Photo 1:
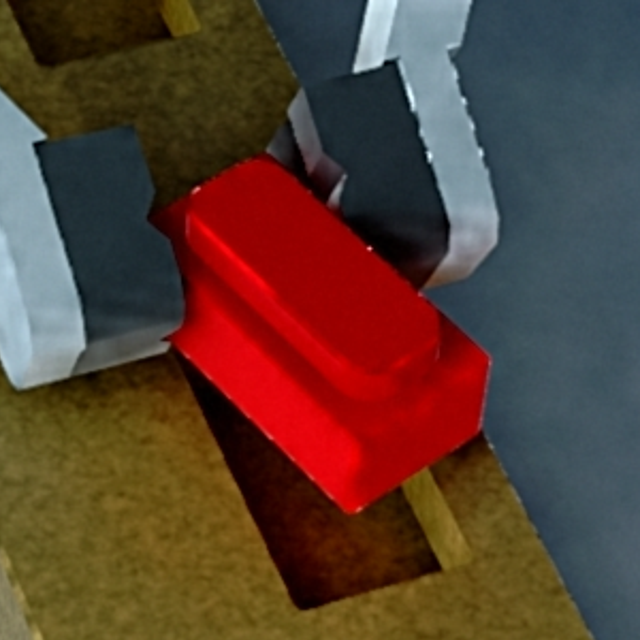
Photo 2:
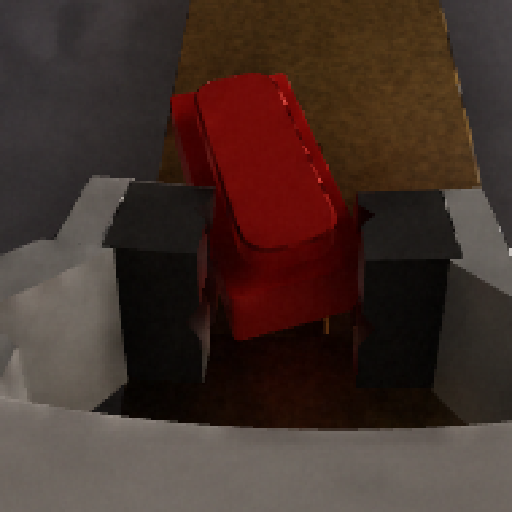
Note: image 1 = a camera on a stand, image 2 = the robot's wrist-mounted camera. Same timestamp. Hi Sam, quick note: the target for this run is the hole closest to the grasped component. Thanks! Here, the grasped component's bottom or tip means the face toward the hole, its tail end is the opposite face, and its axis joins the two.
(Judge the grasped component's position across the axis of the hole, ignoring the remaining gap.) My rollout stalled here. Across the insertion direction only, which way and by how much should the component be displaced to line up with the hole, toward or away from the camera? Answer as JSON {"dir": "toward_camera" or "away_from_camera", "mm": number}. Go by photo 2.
{"dir": "away_from_camera", "mm": 3.9}
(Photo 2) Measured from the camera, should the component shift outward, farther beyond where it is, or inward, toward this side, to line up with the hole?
Outward
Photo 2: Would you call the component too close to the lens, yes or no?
Yes
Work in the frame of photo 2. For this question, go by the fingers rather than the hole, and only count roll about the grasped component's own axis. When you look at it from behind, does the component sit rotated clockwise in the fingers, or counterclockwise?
counterclockwise
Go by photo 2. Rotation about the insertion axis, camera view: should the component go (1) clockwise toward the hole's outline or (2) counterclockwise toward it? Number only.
1
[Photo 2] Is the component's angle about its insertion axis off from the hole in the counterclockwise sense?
Yes.
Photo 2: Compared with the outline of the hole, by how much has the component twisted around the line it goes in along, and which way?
Anticlockwise, 19°.
